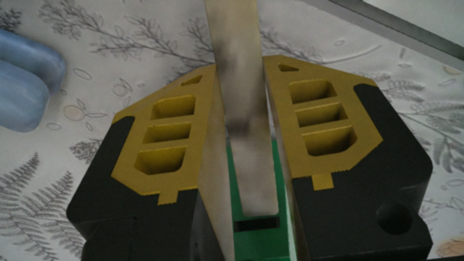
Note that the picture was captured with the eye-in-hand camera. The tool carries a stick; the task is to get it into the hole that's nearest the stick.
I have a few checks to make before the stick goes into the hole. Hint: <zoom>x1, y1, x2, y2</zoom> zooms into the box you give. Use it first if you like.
<zoom>200, 131, 330, 261</zoom>
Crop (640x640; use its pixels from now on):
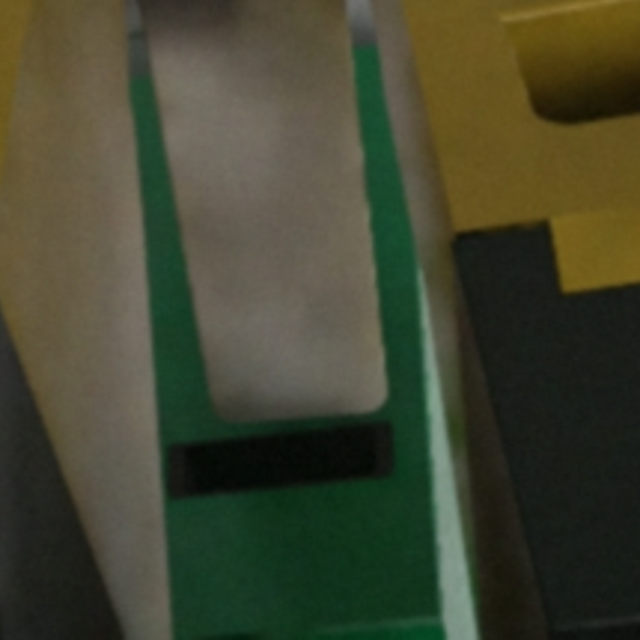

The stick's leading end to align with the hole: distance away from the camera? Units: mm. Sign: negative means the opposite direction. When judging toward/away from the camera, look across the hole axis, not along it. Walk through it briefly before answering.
Leading end at (300, 405), hole at (279, 460)
Gap along the axis ≈ 3.6 mm
Pushed straight in, it lands at (308, 433)
Its miss has a component of 18.5 px away from the camera
Scale that way ≈ 9.94 px/mm
Offset = 18.5 / 9.94 = 1.9 mm
So: -1.9

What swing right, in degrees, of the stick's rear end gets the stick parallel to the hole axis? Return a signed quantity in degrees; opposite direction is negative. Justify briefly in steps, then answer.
Leading end at (300, 405)
30 mm back along its center line: (263, 143)
If it were straight, that would be at (229, 143)
The difference has a component of 32.1 px right
At about 14.02 px/mm, that's 32.1 / 14.02 = 2.3 mm
Its rear end leans asin(2.3 / 30) = 4° that way, so its leading end points left
So: -4

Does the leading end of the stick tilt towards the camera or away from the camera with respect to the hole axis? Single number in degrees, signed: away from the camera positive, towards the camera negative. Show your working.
Leading end at (300, 405)
30 mm back along its center line: (263, 143)
If it were straight, that would be at (229, 143)
The difference has a component of 7.5 px towards the camera
At about 9.82 px/mm, that's 7.5 / 9.82 = 0.8 mm
Its rear end leans asin(0.8 / 30) = 2° that way, so its leading end points away from the camera
So: 2
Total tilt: 5 degrees
